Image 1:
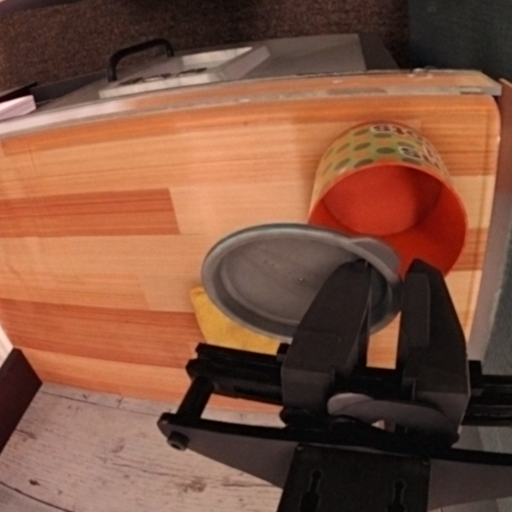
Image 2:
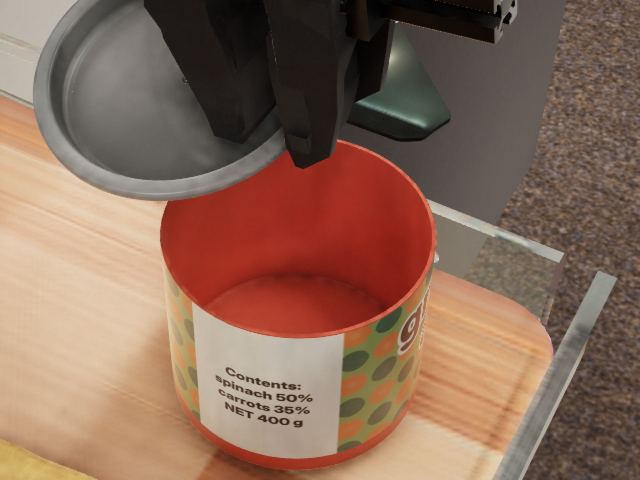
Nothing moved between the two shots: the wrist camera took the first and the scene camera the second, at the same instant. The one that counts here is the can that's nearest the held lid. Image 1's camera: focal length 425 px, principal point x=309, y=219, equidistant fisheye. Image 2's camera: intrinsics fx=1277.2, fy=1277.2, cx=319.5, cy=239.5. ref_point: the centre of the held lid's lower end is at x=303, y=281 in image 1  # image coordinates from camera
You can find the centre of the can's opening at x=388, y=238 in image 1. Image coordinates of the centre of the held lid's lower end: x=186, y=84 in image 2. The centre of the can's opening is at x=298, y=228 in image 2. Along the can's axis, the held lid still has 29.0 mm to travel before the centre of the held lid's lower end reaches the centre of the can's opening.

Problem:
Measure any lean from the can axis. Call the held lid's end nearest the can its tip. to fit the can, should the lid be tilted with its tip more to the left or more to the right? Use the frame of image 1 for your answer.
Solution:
left
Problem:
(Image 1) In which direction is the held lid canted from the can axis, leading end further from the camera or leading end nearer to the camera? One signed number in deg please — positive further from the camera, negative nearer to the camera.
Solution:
-16
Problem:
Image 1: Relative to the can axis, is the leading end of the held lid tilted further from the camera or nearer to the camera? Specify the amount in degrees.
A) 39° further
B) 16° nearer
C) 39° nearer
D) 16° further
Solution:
B
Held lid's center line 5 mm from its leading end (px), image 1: x=301, y=293
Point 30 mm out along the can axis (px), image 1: x=394, y=287
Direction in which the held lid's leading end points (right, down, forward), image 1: [0.11, -0.71, 0.69]
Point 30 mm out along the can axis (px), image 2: x=300, y=132
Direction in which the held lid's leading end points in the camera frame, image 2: [0.15, 0.49, 0.86]
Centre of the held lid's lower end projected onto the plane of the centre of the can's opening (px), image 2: x=193, y=177
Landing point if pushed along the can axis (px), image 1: x=310, y=235
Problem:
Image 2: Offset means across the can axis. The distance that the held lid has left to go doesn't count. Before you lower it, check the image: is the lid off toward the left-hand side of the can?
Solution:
Yes
